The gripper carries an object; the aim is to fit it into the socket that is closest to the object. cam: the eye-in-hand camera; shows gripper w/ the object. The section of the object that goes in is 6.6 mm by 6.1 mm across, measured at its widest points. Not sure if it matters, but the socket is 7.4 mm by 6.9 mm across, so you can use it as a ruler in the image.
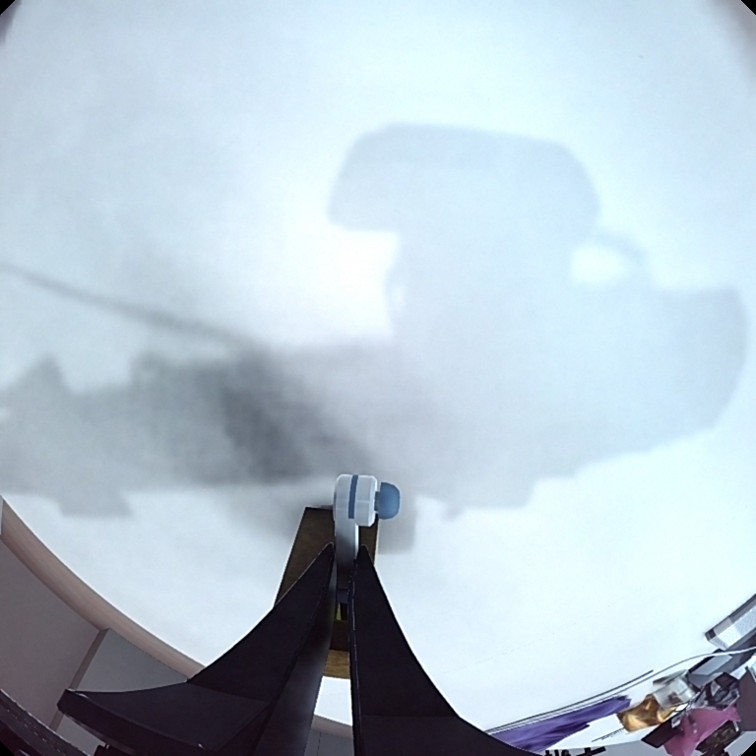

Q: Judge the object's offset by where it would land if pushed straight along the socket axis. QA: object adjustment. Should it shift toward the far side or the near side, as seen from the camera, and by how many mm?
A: Near side, 1 mm

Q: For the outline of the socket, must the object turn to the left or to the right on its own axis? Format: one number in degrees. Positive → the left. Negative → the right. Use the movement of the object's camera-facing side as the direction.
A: -0.5

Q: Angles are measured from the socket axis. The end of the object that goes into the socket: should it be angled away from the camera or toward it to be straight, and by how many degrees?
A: Away from the camera, 14.4°

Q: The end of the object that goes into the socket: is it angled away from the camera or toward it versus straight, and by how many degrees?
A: Toward the camera, 14.4°

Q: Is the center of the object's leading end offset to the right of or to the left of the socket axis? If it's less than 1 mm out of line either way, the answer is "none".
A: none

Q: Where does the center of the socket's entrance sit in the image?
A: [348, 611]

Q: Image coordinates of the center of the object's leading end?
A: [348, 597]

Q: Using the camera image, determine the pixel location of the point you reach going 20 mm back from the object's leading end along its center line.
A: [348, 547]

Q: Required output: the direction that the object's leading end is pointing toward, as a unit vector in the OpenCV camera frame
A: [-0.04, 0.99, 0.15]

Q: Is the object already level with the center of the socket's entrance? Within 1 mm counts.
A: no

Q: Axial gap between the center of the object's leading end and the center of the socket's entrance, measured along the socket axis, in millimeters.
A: 8 mm

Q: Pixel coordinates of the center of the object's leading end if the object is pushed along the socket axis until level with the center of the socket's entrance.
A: [348, 608]

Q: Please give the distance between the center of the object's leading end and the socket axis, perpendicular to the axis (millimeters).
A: 1
